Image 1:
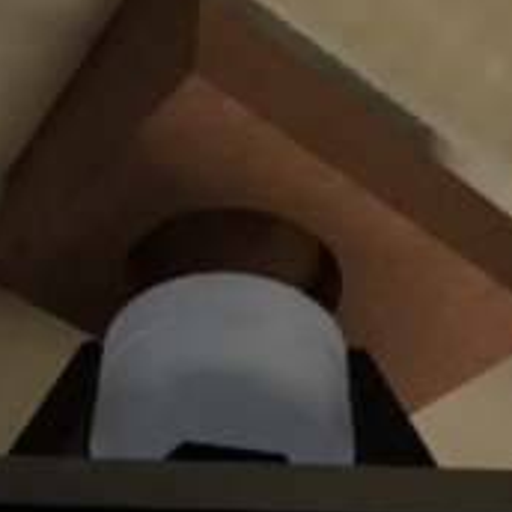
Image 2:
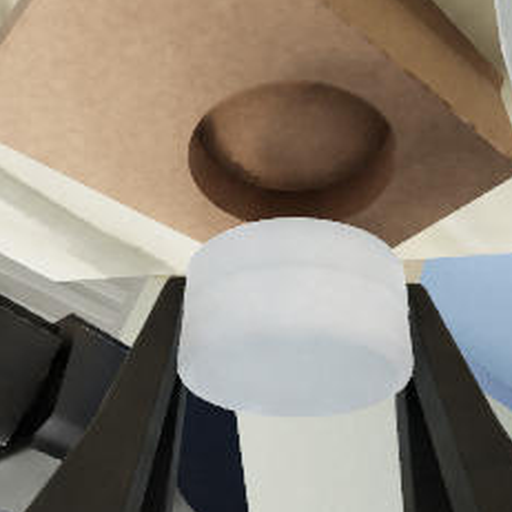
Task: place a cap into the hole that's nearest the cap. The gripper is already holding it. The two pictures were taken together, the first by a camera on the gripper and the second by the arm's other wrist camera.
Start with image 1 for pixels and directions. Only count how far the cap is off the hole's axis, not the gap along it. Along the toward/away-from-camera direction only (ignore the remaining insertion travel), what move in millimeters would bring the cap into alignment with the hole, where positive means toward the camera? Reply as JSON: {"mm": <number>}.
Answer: {"mm": -8}
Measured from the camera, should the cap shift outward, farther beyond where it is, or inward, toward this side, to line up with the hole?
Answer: Outward
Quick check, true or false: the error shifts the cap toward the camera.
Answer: True
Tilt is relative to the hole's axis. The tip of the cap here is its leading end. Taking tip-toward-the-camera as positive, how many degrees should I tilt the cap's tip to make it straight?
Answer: 4 degrees
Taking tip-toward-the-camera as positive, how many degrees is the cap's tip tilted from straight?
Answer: -4 degrees
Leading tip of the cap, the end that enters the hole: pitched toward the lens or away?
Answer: Away
